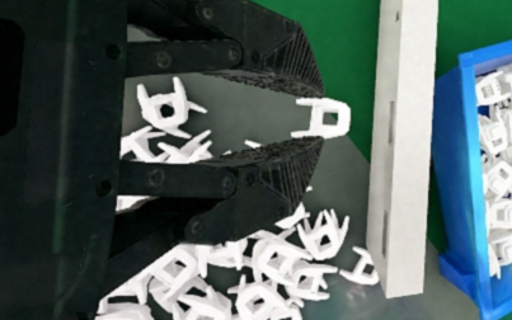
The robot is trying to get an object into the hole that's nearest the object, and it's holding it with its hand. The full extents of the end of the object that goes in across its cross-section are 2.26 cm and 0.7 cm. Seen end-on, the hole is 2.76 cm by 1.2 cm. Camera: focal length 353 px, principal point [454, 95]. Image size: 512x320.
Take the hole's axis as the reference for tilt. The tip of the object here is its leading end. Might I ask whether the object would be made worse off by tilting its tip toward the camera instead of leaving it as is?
Yes
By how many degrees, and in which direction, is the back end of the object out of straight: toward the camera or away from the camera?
13°, away from the camera
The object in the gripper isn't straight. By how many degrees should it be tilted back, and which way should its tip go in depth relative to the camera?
13°, tip away from the camera
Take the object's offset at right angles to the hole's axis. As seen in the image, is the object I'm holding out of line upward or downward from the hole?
upward
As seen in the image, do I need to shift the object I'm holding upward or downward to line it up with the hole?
downward
